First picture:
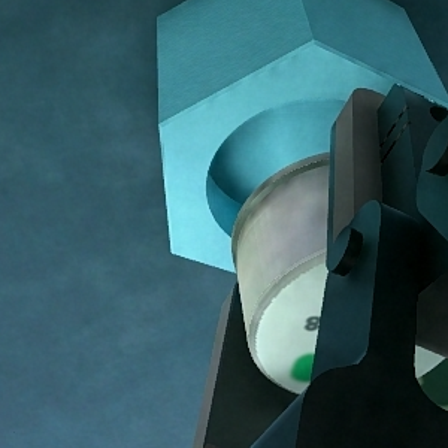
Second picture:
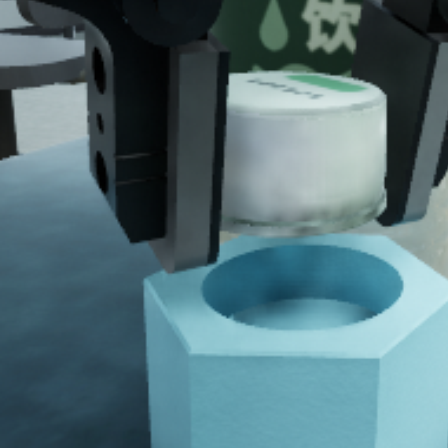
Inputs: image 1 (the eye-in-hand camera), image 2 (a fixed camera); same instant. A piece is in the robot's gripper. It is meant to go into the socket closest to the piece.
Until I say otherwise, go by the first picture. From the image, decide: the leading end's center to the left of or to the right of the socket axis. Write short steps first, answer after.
Leading end at [338, 233], socket at [309, 183]
Gap along the axis ≈ 15.6 mm
Pushed straight in, it lands at [322, 172]
Its miss has a component of 14.9 px right
Scale that way ≈ 5.76 px/mm
Offset = 14.9 / 5.76 = 2.6 mm
Answer: right
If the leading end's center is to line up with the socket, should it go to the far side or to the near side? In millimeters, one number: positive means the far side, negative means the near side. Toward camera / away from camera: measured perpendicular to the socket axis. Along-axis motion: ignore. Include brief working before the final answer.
The first picture: leading end at [338, 233], socket at [309, 183]
The second picture: leading end at [288, 201], socket at [305, 282]
Let g be the gap along the axis, d the offset away from the first picture's camera, and s the offset to the right in the first picture
s ≈ 2.6 mm
In the first picture it looks 8.8 mm out along the axis: 0.65 g + 0.76 d - 0.01 s = 8.8
In the second picture it looks 13.9 mm out along the axis: 0.9 g + 0.39 d + 0.17 s = 13.9
Solving: g = 15.8 mm, d = -1.9 mm
Answer: 1.9
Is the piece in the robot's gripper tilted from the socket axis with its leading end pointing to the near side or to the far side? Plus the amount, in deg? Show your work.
If it were straight, the piece would be seen about 44° from end-on
It's seen about 44° from end-on
Its back end leans 44 - 44 = 0°
Answer: 0°
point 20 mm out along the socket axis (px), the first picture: [328, 264]
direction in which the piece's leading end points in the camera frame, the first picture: [-0.20, -0.59, 0.78]
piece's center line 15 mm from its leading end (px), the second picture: [288, 118]
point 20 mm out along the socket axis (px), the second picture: [307, 177]
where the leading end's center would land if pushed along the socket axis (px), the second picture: [288, 283]
